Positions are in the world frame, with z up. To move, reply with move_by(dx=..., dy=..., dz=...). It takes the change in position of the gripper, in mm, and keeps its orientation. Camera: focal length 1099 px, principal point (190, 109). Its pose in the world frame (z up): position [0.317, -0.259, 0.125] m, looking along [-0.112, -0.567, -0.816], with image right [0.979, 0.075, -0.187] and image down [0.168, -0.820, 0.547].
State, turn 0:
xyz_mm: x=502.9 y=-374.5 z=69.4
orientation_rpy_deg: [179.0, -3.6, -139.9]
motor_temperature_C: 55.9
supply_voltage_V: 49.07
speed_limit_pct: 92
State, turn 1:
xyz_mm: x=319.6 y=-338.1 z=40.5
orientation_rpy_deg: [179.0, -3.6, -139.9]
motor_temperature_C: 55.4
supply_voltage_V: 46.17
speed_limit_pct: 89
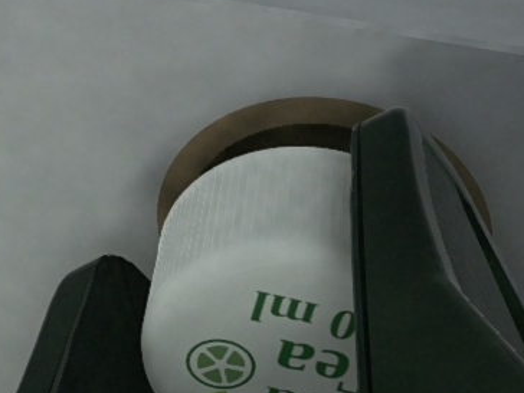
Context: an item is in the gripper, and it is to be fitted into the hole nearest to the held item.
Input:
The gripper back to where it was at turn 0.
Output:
move_by(dx=183.3, dy=-36.4, dz=28.9)
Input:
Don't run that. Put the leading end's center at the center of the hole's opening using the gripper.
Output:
move_by(dx=1.4, dy=-4.6, dz=-10.4)
